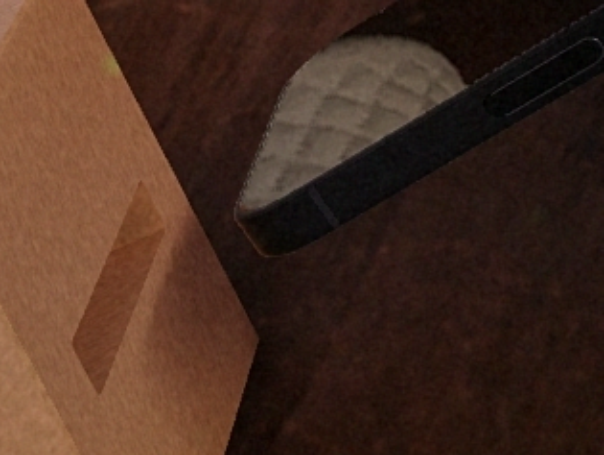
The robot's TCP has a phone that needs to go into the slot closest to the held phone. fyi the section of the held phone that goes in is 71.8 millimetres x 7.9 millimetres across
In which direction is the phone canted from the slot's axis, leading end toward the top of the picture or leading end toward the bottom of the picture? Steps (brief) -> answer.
Leading end at (269, 168)
30 mm back along its center line: (434, 69)
If it were straight, that would be at (449, 89)
The difference has a component of 24.3 px toward the top of the picture
At about 6.76 px/mm, that's 24.3 / 6.76 = 3.6 mm
Its back end leans asin(3.6 / 30) = 7° that way, so its leading end points toward the bottom of the picture
=> down

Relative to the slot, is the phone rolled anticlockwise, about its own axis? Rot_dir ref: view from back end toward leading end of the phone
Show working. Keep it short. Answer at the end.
Across its leading end, its midline runs from (254, 147) to (284, 188)
Matched to the slot, that would run from (255, 147) to (283, 188)
So it's rolled about 2° anticlockwise
=> yes

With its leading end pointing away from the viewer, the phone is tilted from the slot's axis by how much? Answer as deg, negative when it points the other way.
6
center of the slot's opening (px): (121, 282)
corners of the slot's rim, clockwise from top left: (140, 178), (166, 227), (99, 398), (70, 343)
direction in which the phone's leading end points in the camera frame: [-0.80, 0.47, 0.38]
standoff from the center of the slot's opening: 28.5 mm
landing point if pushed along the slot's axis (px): (103, 240)
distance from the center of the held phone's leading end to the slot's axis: 6.9 mm
